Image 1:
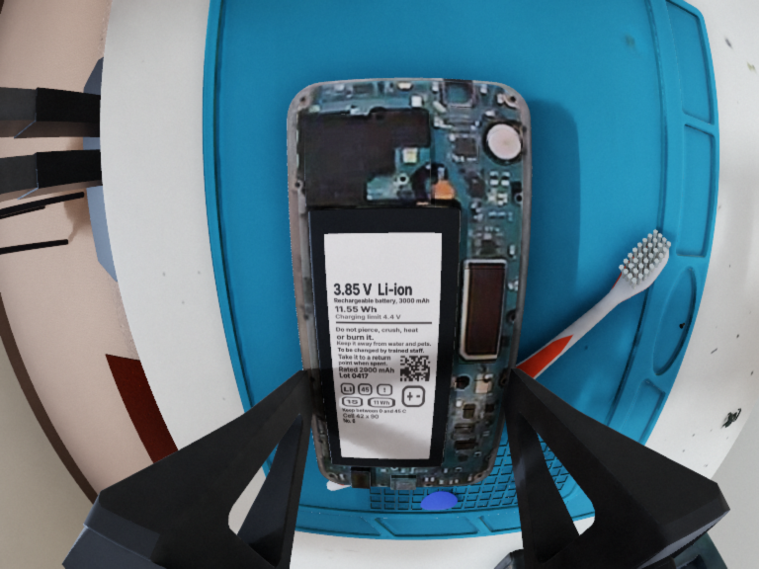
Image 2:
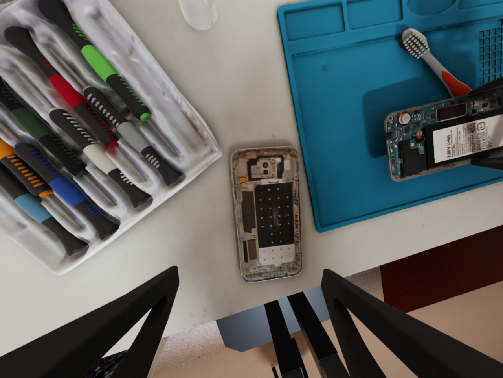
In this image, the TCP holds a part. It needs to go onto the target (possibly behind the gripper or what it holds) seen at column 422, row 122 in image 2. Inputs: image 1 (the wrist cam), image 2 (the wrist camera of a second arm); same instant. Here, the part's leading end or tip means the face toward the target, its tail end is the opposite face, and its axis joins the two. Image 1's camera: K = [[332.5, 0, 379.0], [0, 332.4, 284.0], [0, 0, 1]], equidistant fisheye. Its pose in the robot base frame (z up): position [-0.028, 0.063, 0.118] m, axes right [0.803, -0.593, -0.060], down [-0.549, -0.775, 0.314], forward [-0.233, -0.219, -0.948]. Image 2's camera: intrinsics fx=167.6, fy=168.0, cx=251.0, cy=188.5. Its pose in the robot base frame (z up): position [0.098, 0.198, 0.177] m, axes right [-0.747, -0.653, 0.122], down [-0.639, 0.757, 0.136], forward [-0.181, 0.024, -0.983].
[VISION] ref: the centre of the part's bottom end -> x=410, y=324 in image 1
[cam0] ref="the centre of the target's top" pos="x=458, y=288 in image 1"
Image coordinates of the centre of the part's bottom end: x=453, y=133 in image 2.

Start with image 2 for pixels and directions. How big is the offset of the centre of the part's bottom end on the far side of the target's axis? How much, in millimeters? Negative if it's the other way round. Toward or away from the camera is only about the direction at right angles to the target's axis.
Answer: 3.8
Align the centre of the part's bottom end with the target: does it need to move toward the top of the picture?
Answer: yes
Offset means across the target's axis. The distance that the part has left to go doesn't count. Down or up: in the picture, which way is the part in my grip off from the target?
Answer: down
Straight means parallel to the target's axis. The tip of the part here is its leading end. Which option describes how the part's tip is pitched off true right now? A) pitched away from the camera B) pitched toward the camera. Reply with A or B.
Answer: A
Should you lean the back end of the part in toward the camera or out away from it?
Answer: away
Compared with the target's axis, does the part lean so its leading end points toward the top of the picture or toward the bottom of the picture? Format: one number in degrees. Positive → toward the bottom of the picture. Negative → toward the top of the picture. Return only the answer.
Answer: 0
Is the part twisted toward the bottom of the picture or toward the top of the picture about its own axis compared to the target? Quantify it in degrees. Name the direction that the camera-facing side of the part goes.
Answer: down, 1 deg
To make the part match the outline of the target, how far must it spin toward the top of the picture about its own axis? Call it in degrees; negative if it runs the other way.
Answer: 1
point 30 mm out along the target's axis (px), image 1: x=474, y=322
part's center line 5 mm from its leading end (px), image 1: x=411, y=330
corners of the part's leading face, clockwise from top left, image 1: x=289, y=87, x=526, y=87, x=488, y=480, x=321, y=480
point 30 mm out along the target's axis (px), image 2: x=457, y=114
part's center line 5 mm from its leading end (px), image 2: x=459, y=132
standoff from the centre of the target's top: 24.6 mm
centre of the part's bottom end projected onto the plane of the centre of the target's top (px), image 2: x=425, y=137
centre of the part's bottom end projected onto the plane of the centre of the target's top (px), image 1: x=409, y=296
